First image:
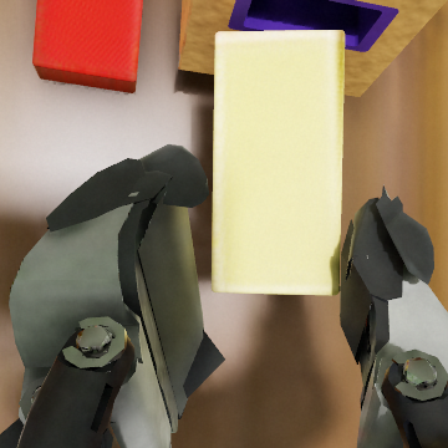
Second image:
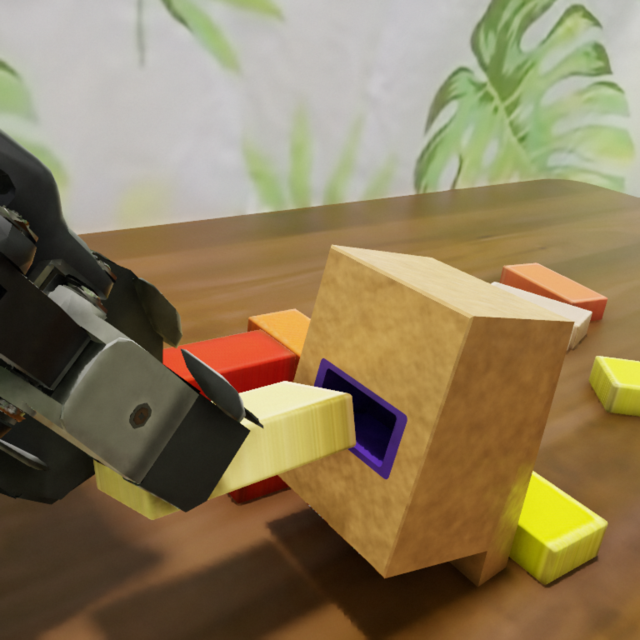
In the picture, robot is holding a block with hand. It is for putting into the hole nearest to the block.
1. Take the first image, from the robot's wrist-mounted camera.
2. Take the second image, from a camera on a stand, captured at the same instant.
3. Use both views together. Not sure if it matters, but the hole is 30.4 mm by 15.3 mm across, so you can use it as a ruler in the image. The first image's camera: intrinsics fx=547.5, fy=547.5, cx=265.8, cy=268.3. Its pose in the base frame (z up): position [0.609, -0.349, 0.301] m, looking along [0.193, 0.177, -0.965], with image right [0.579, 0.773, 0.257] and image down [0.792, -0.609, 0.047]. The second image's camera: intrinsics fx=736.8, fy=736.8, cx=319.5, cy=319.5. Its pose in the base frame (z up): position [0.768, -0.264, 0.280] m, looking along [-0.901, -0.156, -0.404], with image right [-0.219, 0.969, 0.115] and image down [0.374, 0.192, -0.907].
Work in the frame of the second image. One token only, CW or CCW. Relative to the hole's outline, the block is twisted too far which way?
CCW
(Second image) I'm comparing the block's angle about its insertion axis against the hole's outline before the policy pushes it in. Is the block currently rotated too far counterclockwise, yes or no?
Yes.
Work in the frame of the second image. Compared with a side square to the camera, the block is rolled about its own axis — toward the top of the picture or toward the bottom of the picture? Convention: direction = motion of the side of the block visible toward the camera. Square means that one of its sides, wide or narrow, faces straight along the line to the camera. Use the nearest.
down
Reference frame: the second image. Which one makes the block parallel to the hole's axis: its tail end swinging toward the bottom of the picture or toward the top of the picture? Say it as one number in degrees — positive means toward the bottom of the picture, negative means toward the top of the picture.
-11
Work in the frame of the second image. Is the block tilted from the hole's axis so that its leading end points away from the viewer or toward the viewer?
toward
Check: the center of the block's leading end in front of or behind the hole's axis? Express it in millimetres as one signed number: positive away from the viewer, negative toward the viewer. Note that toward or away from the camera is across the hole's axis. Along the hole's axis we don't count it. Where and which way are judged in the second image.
6.9
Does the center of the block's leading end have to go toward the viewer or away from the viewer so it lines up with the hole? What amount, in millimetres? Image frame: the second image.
6.9 mm toward
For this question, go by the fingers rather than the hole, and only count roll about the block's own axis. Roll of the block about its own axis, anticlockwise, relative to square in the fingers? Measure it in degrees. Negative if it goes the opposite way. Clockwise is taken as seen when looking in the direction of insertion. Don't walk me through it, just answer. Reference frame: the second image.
3
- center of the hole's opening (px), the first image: (311, 19)
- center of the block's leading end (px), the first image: (281, 41)
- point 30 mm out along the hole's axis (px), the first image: (309, 137)
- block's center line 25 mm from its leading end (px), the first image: (279, 147)
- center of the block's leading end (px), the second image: (320, 411)
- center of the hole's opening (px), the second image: (352, 415)
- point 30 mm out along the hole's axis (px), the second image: (263, 421)
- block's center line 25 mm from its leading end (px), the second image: (245, 435)
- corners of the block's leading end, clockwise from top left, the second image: (285, 379), (353, 393), (358, 446), (290, 427)
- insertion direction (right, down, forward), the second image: [0.77, 0.03, 0.64]
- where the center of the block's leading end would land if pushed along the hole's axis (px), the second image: (336, 410)
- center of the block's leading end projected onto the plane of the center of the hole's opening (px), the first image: (281, 18)
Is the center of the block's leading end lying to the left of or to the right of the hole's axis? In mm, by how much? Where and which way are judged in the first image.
7.1 mm left
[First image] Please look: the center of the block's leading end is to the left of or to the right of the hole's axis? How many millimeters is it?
7.1 mm left
